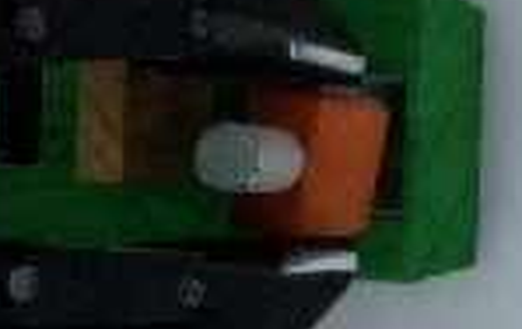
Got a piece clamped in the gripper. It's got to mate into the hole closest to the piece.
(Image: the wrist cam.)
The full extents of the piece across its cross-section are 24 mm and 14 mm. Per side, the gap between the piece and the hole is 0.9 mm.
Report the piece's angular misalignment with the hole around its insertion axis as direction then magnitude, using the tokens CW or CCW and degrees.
CW 10

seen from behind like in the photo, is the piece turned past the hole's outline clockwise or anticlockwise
clockwise

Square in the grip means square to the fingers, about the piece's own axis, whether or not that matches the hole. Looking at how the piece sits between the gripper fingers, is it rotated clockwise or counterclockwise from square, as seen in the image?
Clockwise

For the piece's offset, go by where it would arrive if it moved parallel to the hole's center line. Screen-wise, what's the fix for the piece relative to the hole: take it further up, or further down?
Take it further up on the screen.

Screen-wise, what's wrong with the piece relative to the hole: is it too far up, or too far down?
It's too far down on the screen.
